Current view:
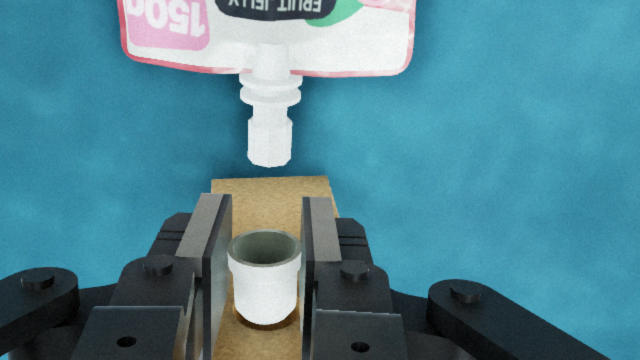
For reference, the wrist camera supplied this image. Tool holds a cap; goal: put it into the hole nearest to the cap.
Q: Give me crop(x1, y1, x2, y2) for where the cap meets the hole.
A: crop(210, 210, 360, 360)
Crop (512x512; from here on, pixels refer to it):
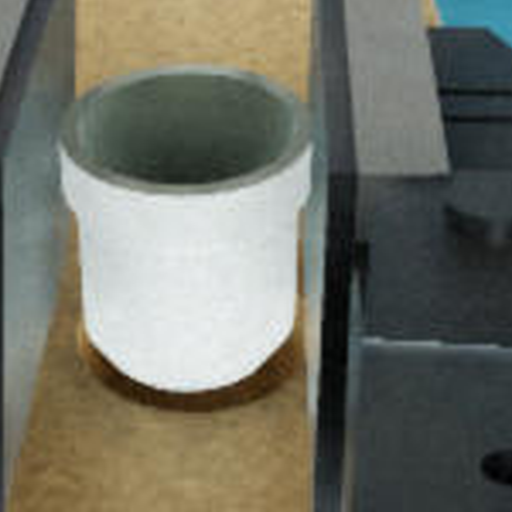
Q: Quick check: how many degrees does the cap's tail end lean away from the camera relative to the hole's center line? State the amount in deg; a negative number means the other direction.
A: 4
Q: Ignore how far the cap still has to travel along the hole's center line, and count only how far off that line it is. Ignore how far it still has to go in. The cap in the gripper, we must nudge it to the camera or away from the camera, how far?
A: Away from the camera, 2.3 mm.
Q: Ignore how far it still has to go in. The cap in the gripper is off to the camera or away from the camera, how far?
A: To the camera, 2.3 mm.
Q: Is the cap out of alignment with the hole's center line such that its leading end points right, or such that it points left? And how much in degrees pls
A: 0 degrees
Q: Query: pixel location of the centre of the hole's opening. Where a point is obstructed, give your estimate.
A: (196, 330)
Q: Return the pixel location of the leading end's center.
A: (190, 337)
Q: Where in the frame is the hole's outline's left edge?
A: (73, 332)
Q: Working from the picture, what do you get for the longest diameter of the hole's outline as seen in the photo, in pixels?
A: 237
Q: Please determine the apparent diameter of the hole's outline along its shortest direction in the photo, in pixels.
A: 157
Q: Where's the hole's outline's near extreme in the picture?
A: (196, 413)
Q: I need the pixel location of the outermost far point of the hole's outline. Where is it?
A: (195, 255)
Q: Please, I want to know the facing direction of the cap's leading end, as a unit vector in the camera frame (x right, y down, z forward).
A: [-0.03, 0.90, 0.42]
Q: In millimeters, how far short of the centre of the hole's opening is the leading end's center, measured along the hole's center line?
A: 1.4 mm
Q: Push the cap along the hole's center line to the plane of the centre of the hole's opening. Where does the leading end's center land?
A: (190, 352)
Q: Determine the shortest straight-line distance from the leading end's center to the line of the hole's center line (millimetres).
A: 2.4
